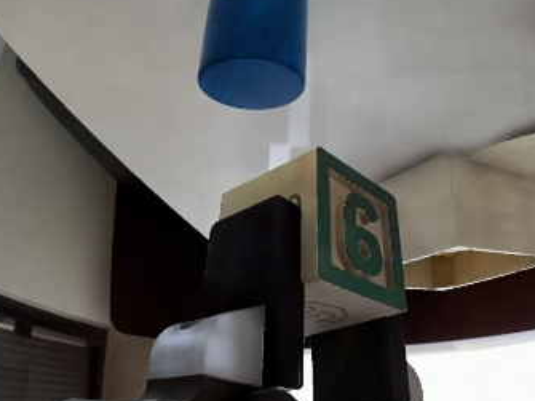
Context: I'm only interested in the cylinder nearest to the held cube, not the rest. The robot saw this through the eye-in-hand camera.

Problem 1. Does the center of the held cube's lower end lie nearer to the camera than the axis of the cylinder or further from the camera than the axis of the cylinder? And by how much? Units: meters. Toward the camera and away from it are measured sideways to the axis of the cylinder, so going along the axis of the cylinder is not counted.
Further, 0.0007 m
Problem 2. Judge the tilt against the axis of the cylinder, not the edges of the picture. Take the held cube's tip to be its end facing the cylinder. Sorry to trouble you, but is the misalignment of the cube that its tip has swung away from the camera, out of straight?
Yes
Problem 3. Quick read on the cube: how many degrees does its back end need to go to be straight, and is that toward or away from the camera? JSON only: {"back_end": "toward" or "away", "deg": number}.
{"back_end": "away", "deg": 12}
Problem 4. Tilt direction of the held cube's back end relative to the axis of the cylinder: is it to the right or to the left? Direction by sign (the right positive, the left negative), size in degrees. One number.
-1
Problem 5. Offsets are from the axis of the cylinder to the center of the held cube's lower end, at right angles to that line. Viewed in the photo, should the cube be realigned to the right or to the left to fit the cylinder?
Left
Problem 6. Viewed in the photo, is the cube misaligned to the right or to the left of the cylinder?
Right
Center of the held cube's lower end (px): [309, 195]
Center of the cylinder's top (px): [251, 87]
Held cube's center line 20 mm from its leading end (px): [309, 271]
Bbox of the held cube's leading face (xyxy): [222, 143, 395, 234]
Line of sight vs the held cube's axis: 59°
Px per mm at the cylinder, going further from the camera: 1.9
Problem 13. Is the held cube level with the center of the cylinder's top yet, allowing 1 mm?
No
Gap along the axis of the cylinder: 0.0295 m
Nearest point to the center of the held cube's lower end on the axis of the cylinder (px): [243, 191]
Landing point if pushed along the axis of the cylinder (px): [310, 90]
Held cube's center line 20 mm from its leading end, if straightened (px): [309, 276]
